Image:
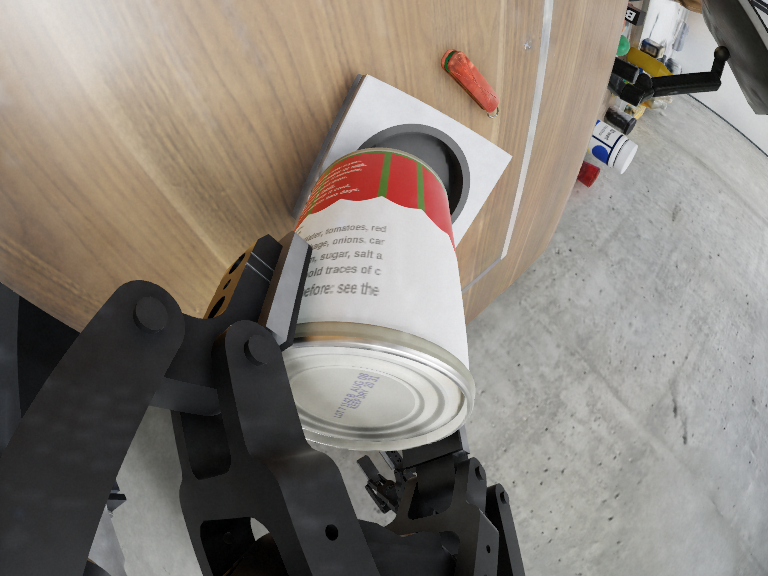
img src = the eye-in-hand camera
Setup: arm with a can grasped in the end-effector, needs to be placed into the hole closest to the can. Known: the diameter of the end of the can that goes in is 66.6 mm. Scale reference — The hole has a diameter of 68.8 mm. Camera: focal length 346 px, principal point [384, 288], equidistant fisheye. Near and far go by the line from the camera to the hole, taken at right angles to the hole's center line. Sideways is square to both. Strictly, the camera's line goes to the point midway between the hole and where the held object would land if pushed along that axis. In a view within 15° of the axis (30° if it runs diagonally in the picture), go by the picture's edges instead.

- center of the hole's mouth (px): [409, 187]
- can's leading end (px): [379, 211]
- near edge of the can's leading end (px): [344, 153]
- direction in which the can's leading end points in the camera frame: [0.07, -0.70, 0.71]
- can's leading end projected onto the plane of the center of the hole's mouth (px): [370, 186]
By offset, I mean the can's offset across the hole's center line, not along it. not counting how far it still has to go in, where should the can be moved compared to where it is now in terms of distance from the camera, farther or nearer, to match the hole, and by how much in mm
farther, 12 mm
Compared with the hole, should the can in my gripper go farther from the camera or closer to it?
It should go farther from the camera.
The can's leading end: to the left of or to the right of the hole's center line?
left
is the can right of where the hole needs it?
no
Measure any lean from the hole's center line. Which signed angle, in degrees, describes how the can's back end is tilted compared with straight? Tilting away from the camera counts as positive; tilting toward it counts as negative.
+4°
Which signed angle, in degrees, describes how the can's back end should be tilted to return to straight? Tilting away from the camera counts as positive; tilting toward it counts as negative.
-4°
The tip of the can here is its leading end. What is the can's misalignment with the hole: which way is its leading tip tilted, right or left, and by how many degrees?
Right, 15 degrees
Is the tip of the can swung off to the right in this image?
Yes.
